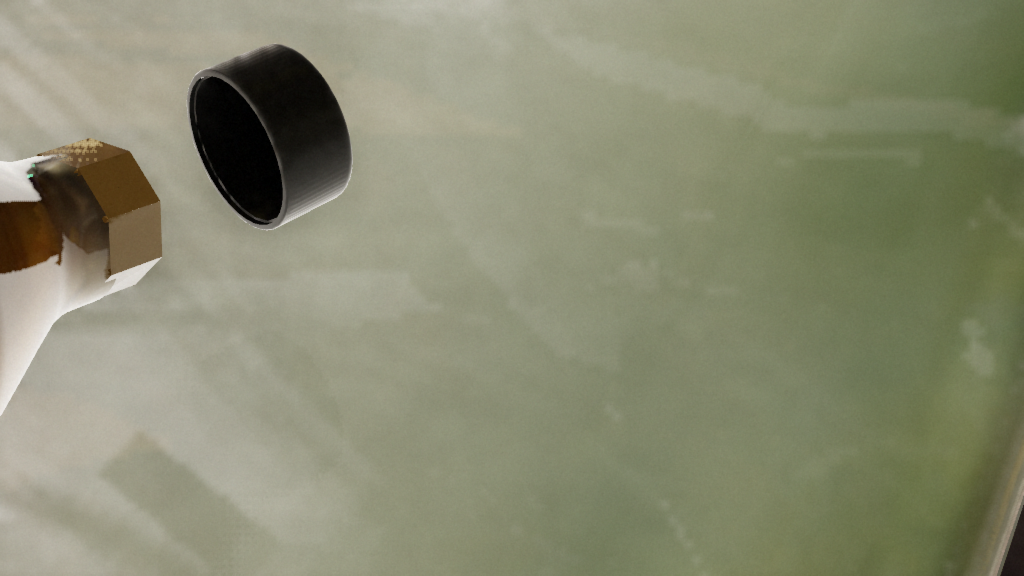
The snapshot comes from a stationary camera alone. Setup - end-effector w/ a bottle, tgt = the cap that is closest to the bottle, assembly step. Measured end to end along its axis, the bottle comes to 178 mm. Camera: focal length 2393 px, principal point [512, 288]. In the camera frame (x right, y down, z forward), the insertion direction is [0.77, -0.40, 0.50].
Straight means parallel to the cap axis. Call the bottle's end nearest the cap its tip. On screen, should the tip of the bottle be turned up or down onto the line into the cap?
up

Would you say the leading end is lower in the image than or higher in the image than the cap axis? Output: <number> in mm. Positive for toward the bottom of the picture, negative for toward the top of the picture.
0.7

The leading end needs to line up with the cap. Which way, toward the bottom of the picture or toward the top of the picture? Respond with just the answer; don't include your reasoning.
Up

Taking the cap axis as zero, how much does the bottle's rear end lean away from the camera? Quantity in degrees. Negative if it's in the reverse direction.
-16.2

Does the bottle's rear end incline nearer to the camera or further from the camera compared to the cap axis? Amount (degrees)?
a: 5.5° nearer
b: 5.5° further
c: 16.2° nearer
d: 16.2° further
c

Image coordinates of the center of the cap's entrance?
[236, 151]

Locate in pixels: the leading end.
[113, 211]

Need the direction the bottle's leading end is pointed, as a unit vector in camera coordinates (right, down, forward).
[0.63, -0.27, 0.73]

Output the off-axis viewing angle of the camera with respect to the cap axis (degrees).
64.4

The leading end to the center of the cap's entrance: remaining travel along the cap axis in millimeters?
25.9 mm

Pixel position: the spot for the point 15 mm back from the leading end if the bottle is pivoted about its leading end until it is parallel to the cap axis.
[36, 245]

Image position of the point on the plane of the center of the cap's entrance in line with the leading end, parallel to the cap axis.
[239, 154]
